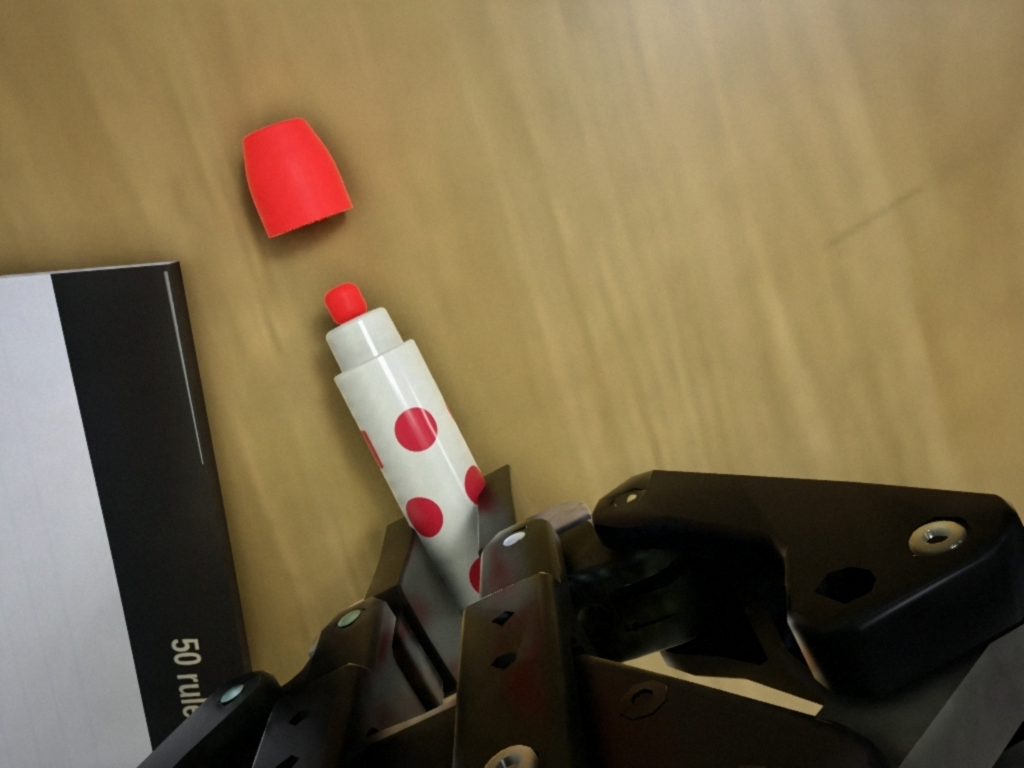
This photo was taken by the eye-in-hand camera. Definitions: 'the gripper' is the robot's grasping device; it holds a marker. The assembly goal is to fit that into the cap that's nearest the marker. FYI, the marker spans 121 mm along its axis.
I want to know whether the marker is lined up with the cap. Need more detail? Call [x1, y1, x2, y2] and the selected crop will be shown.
[200, 150, 610, 560]
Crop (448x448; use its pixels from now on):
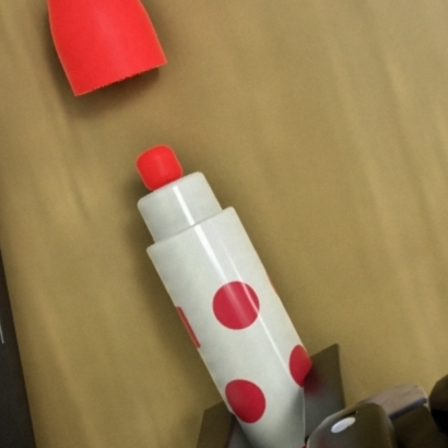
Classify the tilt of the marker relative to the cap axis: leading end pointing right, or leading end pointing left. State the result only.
left
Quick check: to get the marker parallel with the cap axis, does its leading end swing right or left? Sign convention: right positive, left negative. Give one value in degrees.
5
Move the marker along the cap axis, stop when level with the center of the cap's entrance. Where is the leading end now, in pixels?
[120, 78]
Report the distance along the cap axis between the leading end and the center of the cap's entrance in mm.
13.0 mm
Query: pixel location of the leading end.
[150, 150]
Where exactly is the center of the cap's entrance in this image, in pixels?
[121, 79]
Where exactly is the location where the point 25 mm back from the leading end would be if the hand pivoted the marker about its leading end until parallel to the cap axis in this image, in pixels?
[202, 280]
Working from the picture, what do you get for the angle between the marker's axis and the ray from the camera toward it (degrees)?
84
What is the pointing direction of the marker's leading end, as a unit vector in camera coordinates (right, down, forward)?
[-0.44, -0.89, -0.08]
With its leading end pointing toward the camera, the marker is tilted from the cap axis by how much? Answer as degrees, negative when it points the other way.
-9
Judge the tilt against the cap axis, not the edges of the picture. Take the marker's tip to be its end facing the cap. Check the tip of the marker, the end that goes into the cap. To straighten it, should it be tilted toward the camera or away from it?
Toward the camera
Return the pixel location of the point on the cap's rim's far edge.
[121, 79]
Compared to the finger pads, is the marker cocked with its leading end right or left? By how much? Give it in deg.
1 deg right
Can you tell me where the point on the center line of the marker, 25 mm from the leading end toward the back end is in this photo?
[215, 277]
